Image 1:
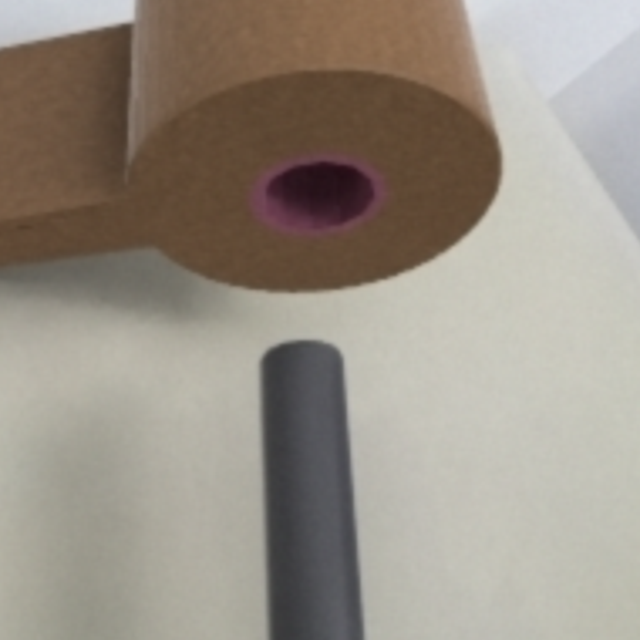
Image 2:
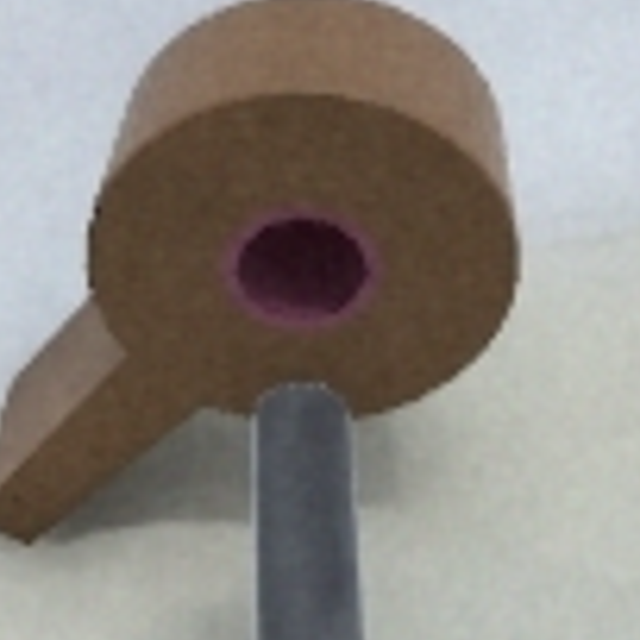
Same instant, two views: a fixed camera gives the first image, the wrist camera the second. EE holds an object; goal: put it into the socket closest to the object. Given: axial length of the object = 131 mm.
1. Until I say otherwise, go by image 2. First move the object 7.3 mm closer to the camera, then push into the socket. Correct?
Not yet. Swing the object's back end 4.0° left and 6.3° closer to the camera, pivoting on its leading end. Then make that move, and push it straight in.
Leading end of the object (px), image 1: (300, 350)
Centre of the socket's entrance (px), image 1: (318, 197)
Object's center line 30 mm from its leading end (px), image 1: (314, 600)
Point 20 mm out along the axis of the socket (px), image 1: (331, 325)
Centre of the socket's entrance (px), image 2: (301, 270)
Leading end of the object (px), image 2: (300, 409)
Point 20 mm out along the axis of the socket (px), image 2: (294, 360)
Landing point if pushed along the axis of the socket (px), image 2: (307, 317)
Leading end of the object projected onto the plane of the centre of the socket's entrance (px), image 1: (291, 225)
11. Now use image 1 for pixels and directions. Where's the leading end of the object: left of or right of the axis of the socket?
Left
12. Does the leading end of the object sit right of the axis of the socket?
No
